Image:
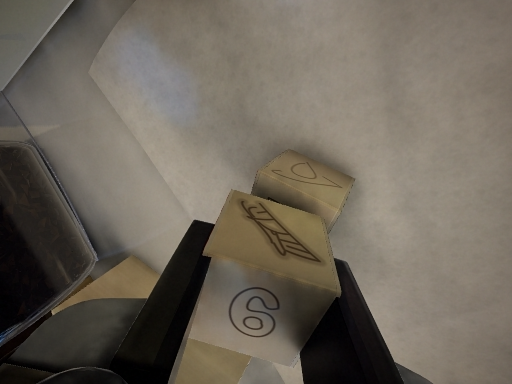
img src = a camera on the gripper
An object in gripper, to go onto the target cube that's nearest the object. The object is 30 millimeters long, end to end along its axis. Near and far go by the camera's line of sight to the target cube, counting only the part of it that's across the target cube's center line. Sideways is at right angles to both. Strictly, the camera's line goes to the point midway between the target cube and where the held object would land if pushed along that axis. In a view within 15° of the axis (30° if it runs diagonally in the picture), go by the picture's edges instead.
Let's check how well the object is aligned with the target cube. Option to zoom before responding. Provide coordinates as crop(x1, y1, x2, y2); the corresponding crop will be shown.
crop(120, 110, 380, 370)
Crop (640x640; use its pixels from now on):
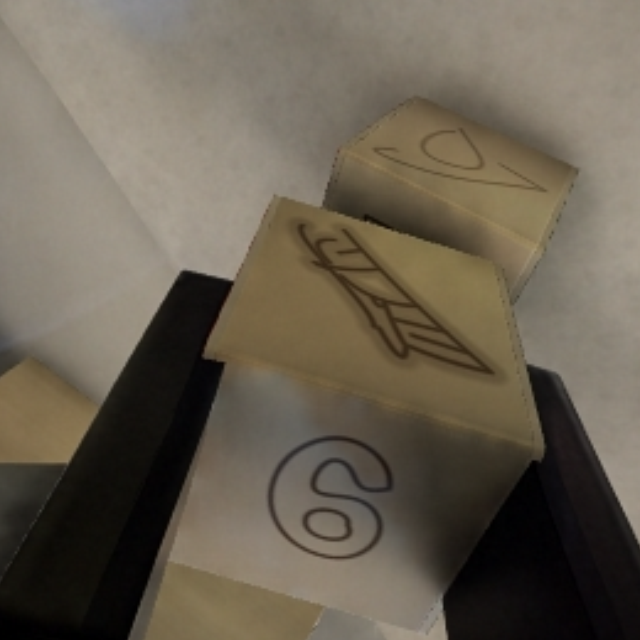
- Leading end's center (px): (354, 316)
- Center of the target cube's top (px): (400, 280)
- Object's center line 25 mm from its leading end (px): (333, 470)
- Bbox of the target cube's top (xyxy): [291, 146, 546, 403]
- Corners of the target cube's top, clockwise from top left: (338, 146), (546, 251), (457, 403), (291, 303)
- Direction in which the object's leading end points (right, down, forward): [0.11, -0.45, 0.89]
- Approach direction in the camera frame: [0.46, -0.39, 0.79]
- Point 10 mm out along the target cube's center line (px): (371, 319)
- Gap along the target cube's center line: 8 mm
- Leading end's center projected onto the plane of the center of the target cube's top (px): (377, 287)
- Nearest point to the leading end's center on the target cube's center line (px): (378, 310)
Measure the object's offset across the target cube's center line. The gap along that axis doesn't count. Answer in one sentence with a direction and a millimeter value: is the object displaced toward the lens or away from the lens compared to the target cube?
It is displaced 4 mm away from the lens.
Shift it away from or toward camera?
Toward
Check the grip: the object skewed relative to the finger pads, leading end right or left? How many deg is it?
Right, 3.4°
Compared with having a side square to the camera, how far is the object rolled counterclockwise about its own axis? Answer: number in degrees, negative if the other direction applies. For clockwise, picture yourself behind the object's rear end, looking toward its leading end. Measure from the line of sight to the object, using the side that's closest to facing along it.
-10.8
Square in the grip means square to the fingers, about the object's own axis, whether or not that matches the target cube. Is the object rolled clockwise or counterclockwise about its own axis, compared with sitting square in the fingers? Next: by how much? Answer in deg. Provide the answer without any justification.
Counterclockwise, 0.5°
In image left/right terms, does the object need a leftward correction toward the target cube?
No
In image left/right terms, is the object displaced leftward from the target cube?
Yes
